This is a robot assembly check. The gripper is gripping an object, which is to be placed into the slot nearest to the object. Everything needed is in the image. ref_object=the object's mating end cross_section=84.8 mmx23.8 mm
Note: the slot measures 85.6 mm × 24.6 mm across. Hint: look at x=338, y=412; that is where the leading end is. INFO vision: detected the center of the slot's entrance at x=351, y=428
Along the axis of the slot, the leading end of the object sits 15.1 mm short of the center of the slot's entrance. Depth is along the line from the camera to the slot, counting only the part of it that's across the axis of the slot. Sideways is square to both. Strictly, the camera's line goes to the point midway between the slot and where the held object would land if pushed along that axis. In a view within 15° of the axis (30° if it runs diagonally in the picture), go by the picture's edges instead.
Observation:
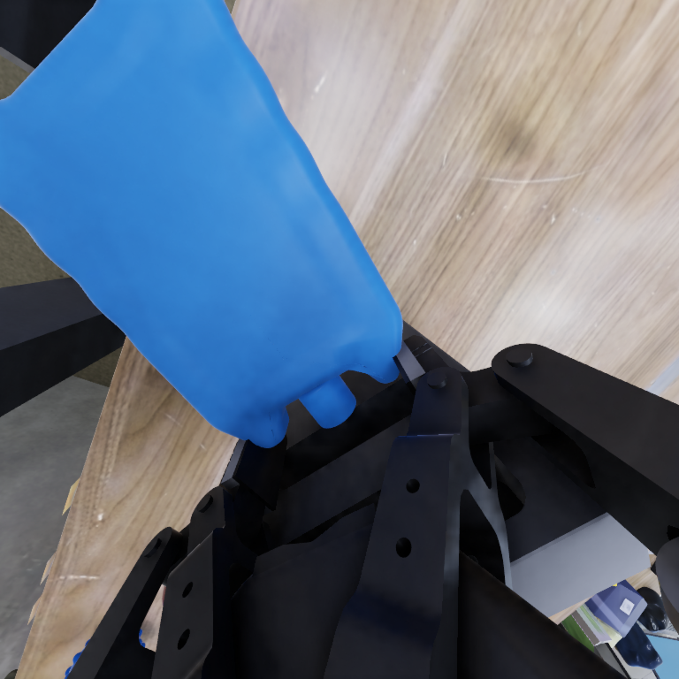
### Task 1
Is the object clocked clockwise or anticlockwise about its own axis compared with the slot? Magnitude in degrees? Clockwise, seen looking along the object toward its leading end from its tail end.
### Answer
clockwise, 5°
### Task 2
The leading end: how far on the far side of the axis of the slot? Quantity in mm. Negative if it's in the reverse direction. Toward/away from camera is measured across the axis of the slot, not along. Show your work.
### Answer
Leading end at x=338, y=412, slot at x=351, y=428
Gap along the axis ≈ 15.1 mm
Pushed straight in, it lands at x=355, y=433
Its miss has a component of 7.3 px nearer to the camera
Scale that way ≈ 1.4 px/mm
Offset = 7.3 / 1.4 = 5.2 mm
=> -5.2
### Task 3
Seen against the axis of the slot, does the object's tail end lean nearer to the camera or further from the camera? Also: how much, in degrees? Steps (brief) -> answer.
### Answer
If it were straight, the object would be seen about 56° from end-on
It's seen about 61° from end-on
Its tail end leans 61 - 56 = 5° further from the camera, so its leading end points nearer to the camera
=> further, 5°
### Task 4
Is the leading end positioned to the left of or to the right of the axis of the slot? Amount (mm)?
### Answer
right, 0.1 mm
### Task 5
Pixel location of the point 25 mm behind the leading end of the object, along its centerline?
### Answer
x=305, y=368
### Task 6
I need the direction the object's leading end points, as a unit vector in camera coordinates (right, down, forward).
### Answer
[0.53, 0.80, 0.29]
